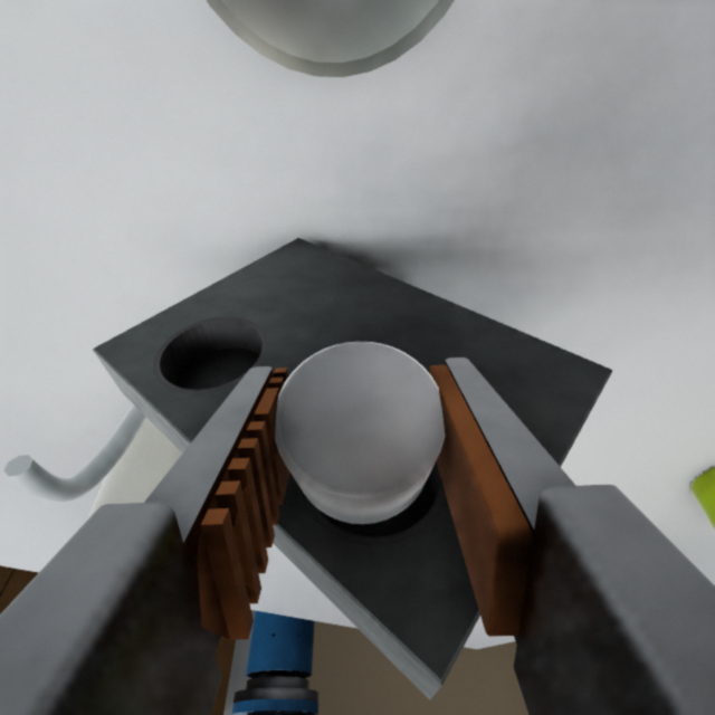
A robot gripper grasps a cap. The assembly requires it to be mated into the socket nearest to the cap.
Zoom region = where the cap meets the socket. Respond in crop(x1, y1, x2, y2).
crop(250, 360, 530, 640)
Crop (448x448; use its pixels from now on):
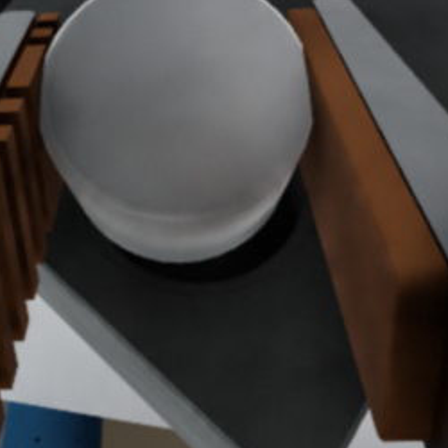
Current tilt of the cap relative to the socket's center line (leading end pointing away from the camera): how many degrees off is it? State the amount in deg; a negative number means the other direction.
+14
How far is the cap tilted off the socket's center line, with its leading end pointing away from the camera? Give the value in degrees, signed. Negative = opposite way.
+14
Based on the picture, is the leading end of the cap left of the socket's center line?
yes
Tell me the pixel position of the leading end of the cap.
(178, 144)
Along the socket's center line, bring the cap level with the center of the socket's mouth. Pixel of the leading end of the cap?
(180, 179)
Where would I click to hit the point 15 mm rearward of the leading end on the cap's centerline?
(175, 95)
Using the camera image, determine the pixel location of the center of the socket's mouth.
(196, 174)
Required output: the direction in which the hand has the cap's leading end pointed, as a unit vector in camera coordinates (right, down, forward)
[0.03, 0.52, 0.86]
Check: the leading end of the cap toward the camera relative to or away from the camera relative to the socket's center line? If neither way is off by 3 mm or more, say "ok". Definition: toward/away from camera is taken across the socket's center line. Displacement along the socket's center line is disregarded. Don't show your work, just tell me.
ok
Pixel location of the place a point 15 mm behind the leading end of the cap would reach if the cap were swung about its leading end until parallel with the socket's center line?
(174, 63)
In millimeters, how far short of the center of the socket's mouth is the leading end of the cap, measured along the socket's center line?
8.1 mm
